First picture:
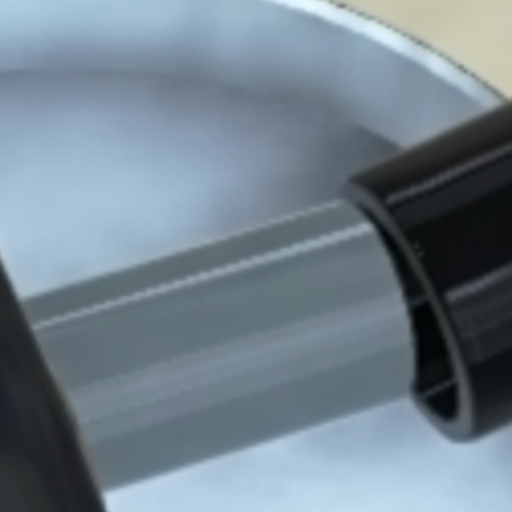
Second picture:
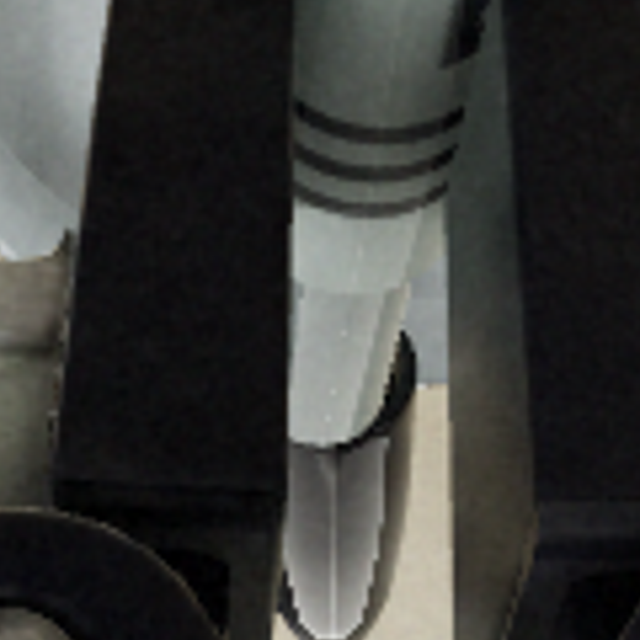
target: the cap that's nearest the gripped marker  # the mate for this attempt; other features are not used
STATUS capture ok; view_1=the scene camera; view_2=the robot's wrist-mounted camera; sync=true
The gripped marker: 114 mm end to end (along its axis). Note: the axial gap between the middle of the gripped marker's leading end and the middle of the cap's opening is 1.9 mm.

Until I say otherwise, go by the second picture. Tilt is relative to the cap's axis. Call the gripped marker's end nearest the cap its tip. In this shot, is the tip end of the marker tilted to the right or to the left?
It's tilted to the left.
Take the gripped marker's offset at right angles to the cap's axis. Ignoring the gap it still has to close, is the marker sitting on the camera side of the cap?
Yes
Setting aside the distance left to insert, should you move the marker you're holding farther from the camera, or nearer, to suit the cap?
Farther
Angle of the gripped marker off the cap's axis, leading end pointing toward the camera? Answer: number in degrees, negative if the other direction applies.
-7
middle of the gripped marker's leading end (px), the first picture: (369, 301)
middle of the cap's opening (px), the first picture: (402, 313)
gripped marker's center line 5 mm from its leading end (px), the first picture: (262, 335)
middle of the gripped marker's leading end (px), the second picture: (319, 387)
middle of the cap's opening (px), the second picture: (329, 364)
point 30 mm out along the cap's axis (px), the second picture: (329, 93)
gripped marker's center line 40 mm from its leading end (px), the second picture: (371, 65)
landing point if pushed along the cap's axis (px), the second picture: (319, 401)
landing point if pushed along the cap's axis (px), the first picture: (408, 283)
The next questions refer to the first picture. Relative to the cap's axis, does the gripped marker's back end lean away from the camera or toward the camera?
toward
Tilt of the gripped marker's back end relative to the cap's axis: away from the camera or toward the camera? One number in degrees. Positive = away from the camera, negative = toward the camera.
-4
